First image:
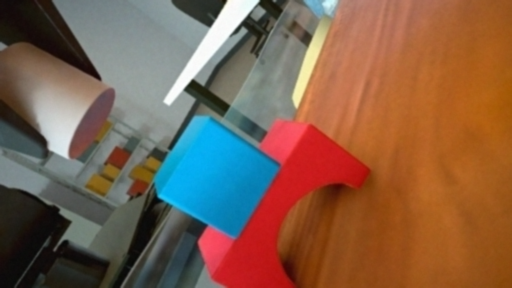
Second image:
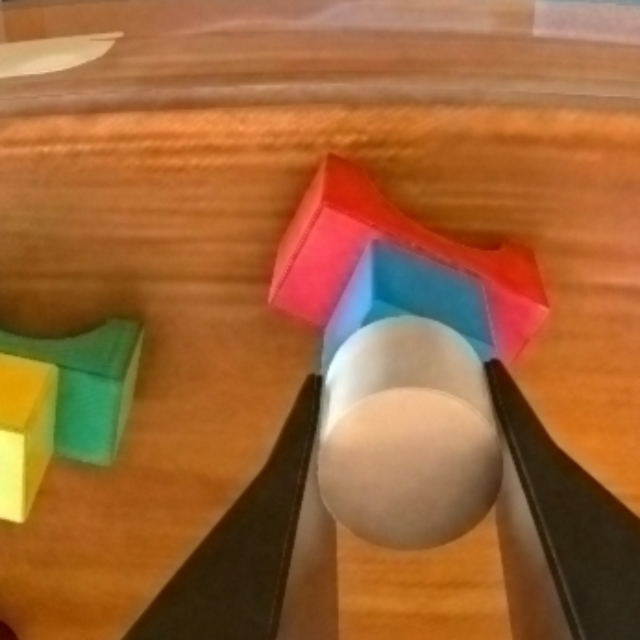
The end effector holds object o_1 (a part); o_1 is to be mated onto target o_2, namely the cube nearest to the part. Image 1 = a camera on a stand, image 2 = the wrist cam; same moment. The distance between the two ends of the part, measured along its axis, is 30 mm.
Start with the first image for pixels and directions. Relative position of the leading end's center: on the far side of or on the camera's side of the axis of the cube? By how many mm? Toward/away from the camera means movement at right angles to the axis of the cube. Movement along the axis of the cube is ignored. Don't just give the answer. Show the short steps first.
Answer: The first image: leading end at (93, 123), cube at (178, 150)
The second image: leading end at (405, 390), cube at (406, 377)
Let g be the gap along the axis, d the offset away from the first image's camera, and s the offset downward in the first image
s ≈ 7.0 mm
In the first image it looks 29.5 mm out along the axis: 0.99 g + 0.16 d = 29.5
In the second image it looks 2.2 mm out along the axis: 0.57 g - 0.75 d - 0.34 s = 2.2
Solving: g = 27.4 mm, d = 14.7 mm
=> far side, 14.7 mm
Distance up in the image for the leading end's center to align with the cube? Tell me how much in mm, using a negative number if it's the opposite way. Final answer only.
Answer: +7.0
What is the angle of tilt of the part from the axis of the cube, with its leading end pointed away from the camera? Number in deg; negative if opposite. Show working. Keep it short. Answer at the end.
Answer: Leading end at (93, 123)
20 mm back along its center line: (37, 95)
If it were straight, that would be at (36, 90)
The difference has a component of 2.7 px away from the camera
At about 0.82 px/mm, that's 2.7 / 0.82 = 3.3 mm
Its rear end leans asin(3.3 / 20) = 9° that way, so its leading end points towards the camera
=> -9
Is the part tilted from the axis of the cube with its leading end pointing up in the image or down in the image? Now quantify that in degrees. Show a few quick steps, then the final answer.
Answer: Leading end at (93, 123)
20 mm back along its center line: (37, 95)
If it were straight, that would be at (36, 90)
The difference has a component of 4.2 px down in the image
At about 3.08 px/mm, that's 4.2 / 3.08 = 1.4 mm
Its rear end leans asin(1.4 / 20) = 4° that way, so its leading end points up in the image
=> up, 4 degrees
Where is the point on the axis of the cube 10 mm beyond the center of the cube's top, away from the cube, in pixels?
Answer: (152, 134)
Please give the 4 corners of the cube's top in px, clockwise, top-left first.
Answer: (194, 115), (211, 115), (157, 198), (152, 178)
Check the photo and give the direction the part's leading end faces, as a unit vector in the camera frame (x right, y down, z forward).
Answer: [0.86, 0.47, 0.19]
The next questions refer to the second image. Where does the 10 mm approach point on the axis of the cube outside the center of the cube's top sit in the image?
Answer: (407, 405)
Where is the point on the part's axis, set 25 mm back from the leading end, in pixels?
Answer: (409, 458)
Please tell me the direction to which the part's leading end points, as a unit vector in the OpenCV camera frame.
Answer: [-0.04, -0.46, 0.89]
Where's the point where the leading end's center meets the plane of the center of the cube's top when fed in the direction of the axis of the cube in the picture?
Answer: (402, 311)
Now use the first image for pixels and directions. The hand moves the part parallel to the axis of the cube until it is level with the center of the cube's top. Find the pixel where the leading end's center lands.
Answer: (162, 164)
